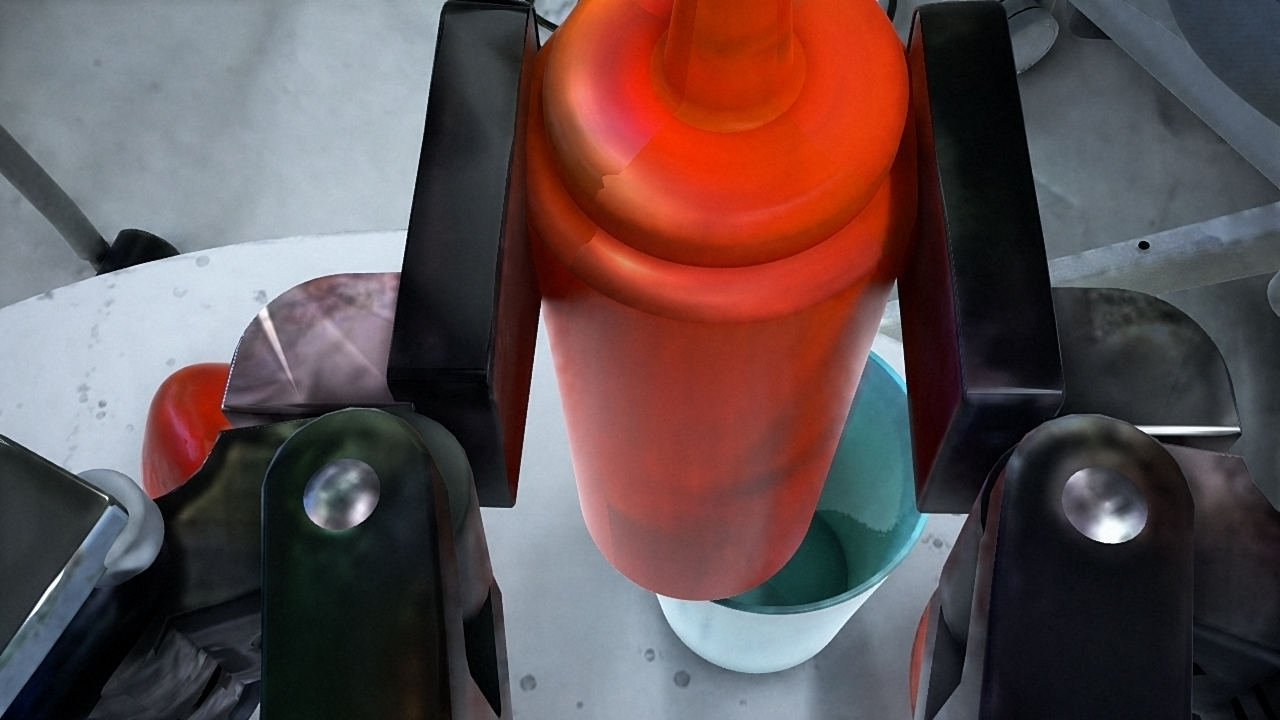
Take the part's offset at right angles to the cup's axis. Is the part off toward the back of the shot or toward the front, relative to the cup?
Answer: Toward the front
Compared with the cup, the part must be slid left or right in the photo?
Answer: Right
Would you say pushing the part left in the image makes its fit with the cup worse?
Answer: Yes
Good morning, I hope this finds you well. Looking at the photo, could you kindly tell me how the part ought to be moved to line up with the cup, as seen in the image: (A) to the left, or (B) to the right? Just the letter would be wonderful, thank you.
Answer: B
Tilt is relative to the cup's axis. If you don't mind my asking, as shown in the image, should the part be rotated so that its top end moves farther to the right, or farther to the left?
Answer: Its top end should move 3° farther to the left.
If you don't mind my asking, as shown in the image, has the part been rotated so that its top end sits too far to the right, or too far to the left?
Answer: Its top end sits 3° too far to the right.
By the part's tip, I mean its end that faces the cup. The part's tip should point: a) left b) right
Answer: b
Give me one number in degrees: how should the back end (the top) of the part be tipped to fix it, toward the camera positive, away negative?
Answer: -4°
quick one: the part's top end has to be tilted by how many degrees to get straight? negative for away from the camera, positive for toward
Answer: -4°
